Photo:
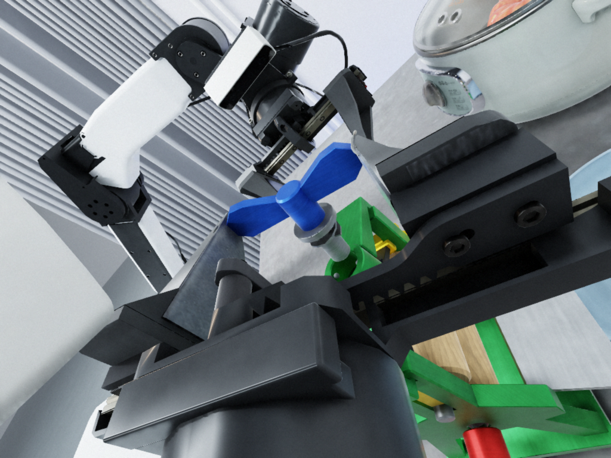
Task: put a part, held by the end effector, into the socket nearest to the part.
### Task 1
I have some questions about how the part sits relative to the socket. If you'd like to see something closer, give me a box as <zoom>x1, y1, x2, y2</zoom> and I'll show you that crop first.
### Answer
<zoom>260, 170, 410, 320</zoom>
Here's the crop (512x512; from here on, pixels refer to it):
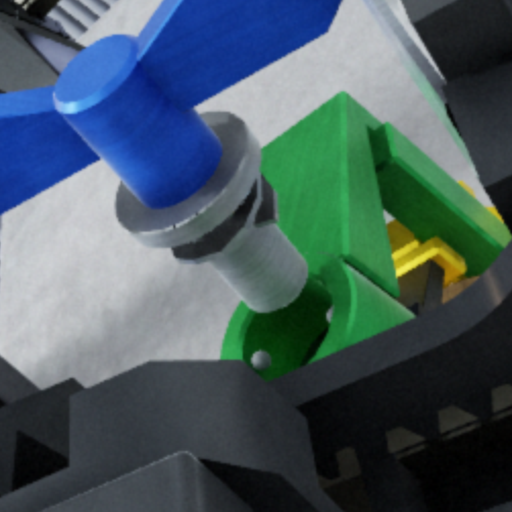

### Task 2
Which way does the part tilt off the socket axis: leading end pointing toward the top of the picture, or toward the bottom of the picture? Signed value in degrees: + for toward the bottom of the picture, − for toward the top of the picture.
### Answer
+11

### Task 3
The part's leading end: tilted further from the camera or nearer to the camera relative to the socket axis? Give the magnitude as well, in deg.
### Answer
5° further

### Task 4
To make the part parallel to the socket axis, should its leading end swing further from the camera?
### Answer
No
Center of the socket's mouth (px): x=282, y=328
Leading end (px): x=280, y=287
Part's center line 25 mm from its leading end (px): x=198, y=192
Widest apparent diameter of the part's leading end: 73 px
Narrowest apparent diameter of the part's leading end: 48 px
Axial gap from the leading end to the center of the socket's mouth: 5.5 mm
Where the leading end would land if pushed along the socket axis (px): x=302, y=302
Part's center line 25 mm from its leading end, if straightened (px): x=172, y=210
